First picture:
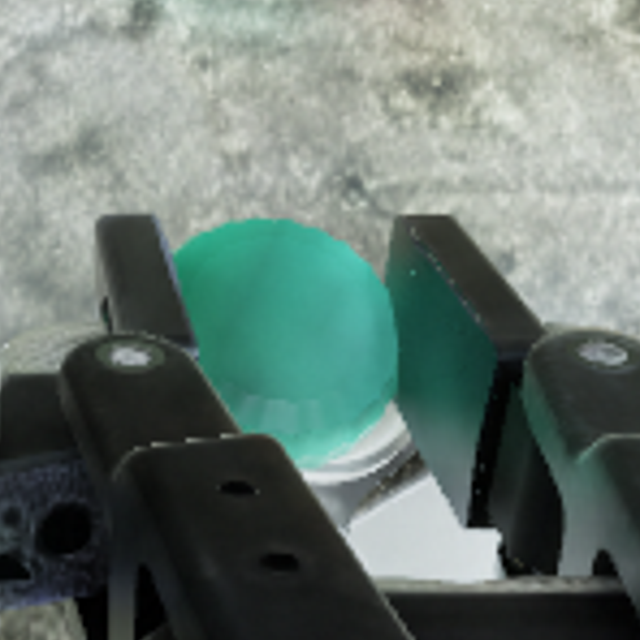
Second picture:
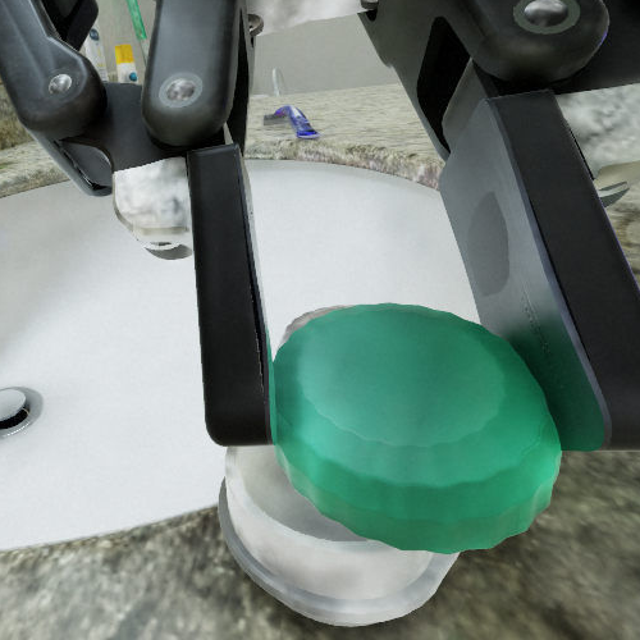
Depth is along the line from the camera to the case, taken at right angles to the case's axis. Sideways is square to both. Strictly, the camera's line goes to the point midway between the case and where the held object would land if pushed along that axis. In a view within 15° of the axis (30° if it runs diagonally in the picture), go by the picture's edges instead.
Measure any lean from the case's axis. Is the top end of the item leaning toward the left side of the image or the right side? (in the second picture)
Left side
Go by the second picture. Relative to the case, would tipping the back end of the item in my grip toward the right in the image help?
Yes
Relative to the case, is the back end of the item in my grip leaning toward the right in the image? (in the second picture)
No
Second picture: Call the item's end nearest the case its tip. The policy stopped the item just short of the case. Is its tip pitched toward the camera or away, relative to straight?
Its tip is pitched away from the camera.
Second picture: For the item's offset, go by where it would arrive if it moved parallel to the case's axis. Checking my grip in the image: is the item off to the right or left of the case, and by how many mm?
Right, 8.7 mm
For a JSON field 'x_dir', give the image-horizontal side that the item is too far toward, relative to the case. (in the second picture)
right
